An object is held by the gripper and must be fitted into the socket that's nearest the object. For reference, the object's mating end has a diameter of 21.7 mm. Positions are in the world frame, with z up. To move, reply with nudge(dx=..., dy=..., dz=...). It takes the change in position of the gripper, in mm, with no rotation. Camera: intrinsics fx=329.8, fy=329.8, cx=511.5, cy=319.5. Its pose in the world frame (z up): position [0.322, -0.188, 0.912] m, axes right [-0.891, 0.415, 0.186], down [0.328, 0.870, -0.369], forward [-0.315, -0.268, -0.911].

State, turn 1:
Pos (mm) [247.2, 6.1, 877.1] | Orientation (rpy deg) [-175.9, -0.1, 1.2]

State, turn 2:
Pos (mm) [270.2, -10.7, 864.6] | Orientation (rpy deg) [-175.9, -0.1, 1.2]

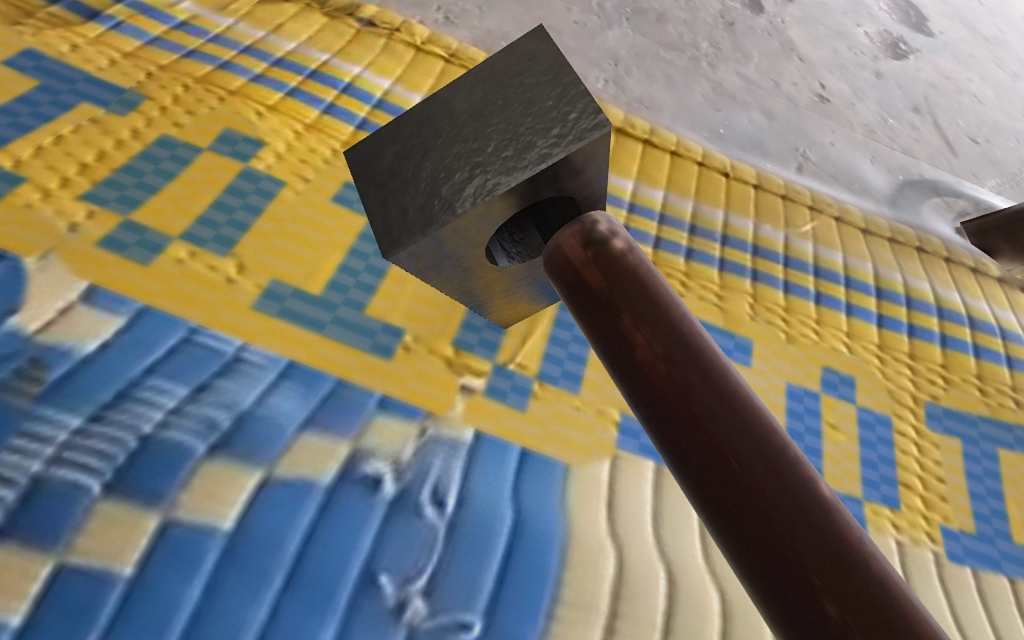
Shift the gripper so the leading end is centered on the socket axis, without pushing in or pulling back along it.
nudge(dx=11.1, dy=0.0, dz=2.4)
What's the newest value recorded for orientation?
[-175.9, -0.1, 1.2]
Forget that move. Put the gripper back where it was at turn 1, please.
nudge(dx=-23.0, dy=16.8, dz=12.5)
